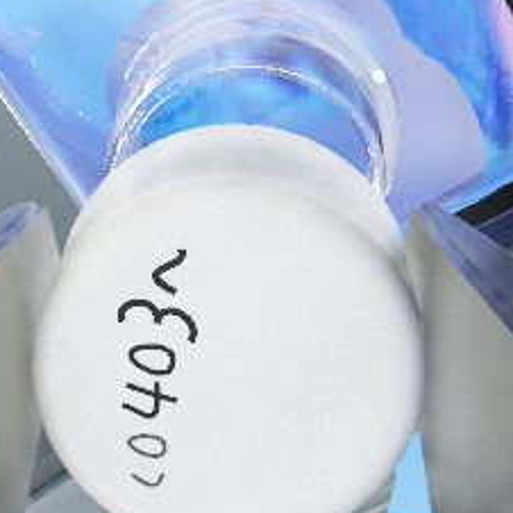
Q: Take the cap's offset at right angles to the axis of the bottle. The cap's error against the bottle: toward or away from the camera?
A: Away

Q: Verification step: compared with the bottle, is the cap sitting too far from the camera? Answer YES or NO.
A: YES

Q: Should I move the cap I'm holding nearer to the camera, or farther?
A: I should move it nearer.

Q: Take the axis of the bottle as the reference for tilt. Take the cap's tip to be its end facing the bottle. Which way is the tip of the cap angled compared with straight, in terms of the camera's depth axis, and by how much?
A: Away from the camera, 7°
